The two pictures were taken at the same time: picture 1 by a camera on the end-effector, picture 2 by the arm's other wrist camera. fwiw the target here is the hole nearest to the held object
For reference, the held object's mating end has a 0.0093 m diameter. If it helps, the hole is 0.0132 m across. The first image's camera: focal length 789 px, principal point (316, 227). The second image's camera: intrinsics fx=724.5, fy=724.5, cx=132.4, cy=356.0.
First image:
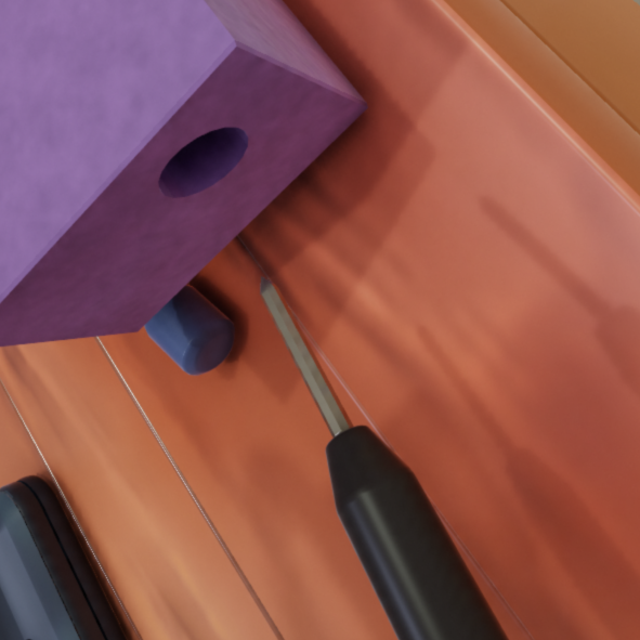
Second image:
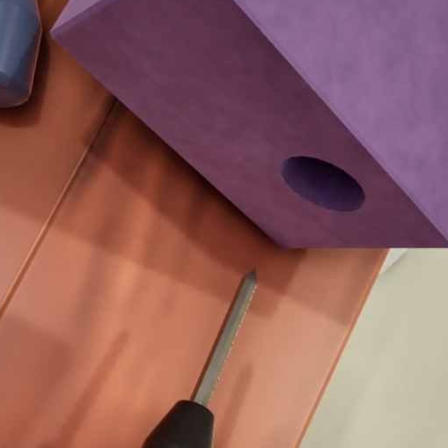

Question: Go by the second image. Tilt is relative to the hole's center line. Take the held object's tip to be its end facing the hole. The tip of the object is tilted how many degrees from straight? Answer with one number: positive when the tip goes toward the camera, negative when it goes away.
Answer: -10°

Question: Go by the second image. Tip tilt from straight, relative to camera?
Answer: 10° away from the camera.

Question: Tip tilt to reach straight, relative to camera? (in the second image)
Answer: 10° toward the camera.

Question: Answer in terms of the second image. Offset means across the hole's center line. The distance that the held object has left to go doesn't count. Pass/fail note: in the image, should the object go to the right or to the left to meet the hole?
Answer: To the right

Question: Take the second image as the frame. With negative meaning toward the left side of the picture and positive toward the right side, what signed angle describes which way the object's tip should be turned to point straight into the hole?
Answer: +5°

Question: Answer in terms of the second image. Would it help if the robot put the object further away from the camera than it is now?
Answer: Yes
